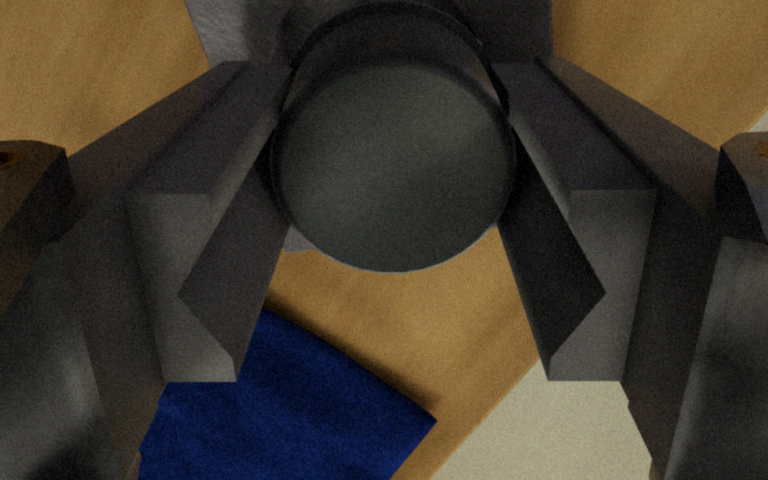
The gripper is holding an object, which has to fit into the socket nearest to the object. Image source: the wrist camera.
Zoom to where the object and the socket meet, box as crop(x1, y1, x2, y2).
crop(160, 0, 620, 460)
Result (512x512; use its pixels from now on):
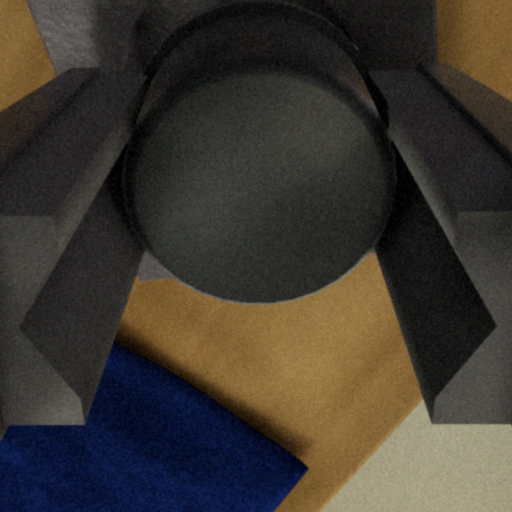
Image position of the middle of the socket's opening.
(239, 88)
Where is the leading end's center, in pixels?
(257, 126)
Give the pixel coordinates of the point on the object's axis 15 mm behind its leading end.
(258, 164)
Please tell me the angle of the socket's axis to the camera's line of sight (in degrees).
27
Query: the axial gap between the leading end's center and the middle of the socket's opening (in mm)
9.2
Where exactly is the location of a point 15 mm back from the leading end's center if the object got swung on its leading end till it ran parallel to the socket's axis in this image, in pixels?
(253, 180)
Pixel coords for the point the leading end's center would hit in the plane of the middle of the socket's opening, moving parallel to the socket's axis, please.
(259, 97)
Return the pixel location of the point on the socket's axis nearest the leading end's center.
(236, 116)
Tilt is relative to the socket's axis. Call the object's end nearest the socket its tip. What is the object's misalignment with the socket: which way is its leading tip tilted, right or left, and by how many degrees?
Left, 2 degrees
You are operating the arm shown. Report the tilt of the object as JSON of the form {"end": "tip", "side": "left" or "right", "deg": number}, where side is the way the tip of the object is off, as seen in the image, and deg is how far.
{"end": "tip", "side": "left", "deg": 2}
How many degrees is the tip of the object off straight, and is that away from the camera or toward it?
10°, away from the camera
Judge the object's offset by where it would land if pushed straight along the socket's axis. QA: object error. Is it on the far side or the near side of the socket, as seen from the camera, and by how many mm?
Far side, 1.3 mm
